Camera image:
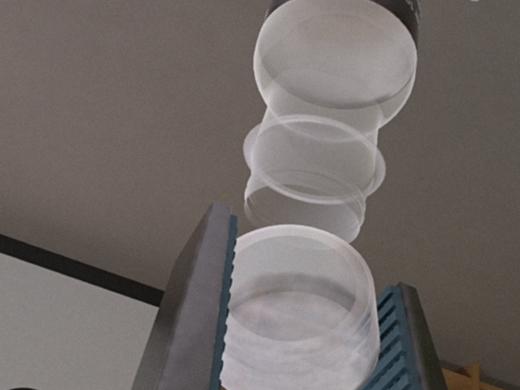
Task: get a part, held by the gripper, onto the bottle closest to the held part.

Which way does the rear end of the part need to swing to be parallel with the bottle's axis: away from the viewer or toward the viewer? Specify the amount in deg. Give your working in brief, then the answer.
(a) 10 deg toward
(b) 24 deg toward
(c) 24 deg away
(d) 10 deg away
If it were straight, the part would be seen about 65° from end-on
It's seen about 41° from end-on
Its rear end leans 65 - 41 = 24° toward the viewer, so its leading end points away from the viewer
Answer: c
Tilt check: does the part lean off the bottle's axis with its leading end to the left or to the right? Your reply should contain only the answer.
Left
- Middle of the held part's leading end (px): (288, 290)
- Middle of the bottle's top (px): (302, 209)
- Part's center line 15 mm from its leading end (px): (290, 335)
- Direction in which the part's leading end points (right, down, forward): [0.05, -0.42, 0.91]
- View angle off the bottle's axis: 58 deg
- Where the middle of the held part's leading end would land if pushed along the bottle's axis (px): (304, 210)
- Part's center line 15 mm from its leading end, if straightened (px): (277, 349)
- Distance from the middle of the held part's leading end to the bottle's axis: 0.5 mm
